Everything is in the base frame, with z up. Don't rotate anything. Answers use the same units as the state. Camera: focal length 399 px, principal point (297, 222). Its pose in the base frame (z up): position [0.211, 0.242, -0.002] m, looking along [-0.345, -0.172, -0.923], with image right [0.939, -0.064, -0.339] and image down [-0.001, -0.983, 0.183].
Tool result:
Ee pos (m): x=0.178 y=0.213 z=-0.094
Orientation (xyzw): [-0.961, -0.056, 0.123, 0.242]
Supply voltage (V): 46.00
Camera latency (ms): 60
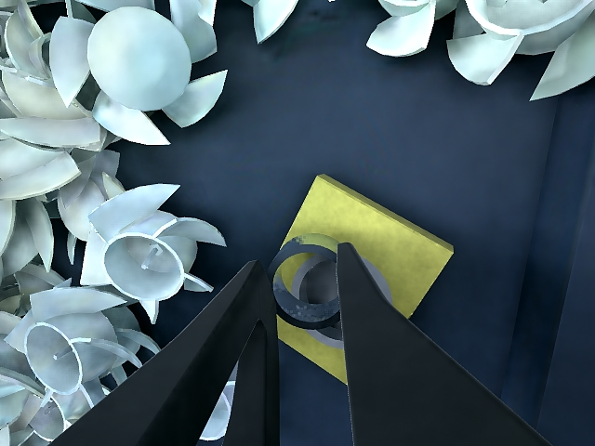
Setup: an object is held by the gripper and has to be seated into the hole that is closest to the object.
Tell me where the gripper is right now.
x=0.178 y=0.213 z=-0.094
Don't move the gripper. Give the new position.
x=0.178 y=0.213 z=-0.094
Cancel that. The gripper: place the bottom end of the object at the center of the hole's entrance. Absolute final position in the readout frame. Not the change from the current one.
x=0.184 y=0.203 z=-0.098
